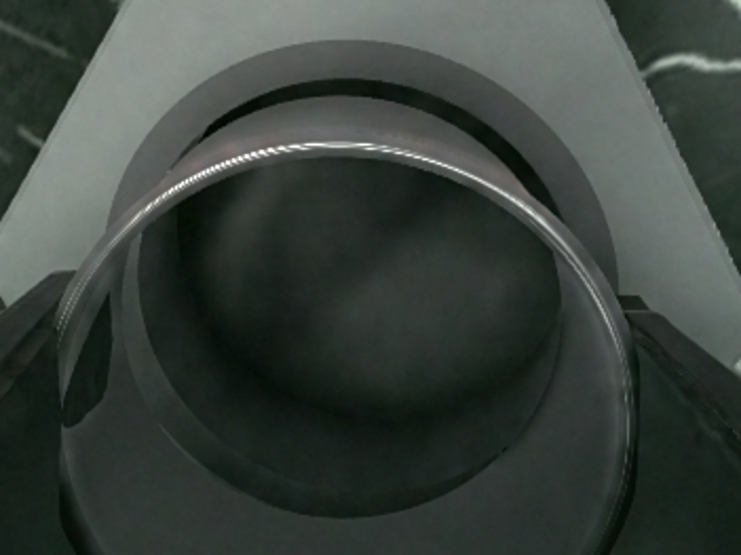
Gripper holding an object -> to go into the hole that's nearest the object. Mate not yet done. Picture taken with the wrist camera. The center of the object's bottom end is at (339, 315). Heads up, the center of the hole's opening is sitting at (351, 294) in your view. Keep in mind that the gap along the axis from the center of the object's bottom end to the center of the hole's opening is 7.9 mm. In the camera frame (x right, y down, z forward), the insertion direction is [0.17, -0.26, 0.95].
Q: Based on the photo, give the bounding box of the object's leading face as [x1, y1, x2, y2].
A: [119, 96, 564, 520]
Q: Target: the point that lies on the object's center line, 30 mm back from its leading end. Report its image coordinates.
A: (337, 412)
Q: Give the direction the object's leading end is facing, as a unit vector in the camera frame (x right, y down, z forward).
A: [0.05, -0.19, 0.98]
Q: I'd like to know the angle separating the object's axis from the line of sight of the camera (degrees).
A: 19 degrees
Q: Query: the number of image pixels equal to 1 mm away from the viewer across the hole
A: 6.9
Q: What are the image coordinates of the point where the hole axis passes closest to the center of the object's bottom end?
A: (343, 318)
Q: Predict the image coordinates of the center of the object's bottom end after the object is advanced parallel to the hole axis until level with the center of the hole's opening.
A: (347, 292)
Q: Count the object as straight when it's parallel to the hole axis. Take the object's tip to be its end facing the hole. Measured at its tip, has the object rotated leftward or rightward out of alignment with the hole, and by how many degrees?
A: Leftward, 6°
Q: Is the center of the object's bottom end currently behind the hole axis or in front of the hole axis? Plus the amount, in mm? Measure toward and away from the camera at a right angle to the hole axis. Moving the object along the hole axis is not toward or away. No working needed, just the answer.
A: In front, 0.2 mm
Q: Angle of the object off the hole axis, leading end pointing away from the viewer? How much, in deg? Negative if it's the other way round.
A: 6
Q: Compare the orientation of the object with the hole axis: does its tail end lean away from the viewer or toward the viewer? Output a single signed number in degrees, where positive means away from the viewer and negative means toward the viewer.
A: -6
